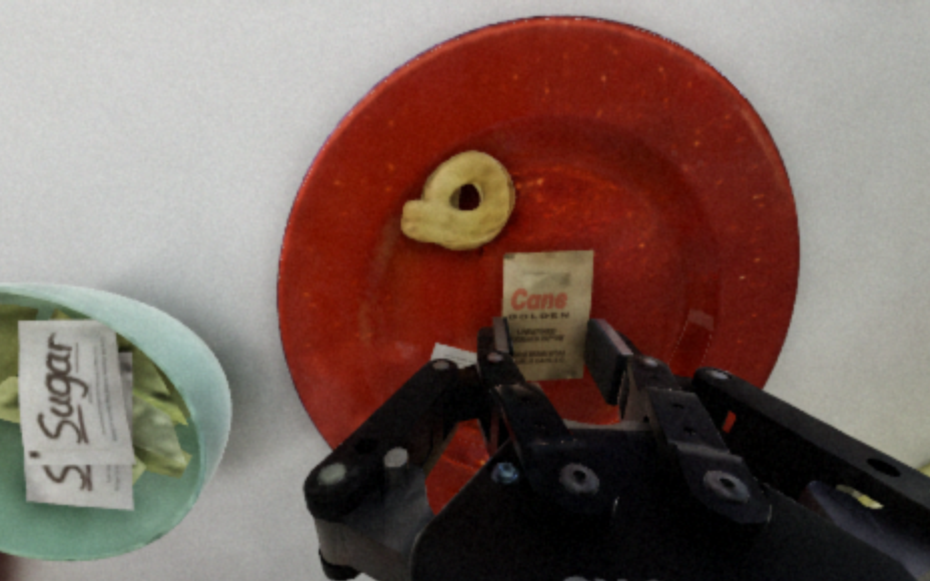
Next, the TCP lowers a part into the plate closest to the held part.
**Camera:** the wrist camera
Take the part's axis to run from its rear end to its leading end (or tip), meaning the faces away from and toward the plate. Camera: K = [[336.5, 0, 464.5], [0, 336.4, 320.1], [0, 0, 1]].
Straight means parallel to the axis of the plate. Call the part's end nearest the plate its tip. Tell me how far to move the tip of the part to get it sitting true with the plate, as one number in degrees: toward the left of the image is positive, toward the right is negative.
8°
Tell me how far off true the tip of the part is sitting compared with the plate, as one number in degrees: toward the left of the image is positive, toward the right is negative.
-8°
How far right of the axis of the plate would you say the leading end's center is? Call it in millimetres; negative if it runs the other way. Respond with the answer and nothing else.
-5
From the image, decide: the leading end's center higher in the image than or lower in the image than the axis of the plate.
Higher
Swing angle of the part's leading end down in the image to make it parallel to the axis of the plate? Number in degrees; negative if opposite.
-2
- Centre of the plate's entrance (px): [548, 329]
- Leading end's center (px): [544, 318]
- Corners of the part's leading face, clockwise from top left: [503, 249], [594, 250], [582, 381], [499, 378]
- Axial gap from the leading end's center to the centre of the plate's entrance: 10 mm
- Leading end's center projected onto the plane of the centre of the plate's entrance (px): [538, 313]
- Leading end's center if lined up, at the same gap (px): [554, 335]
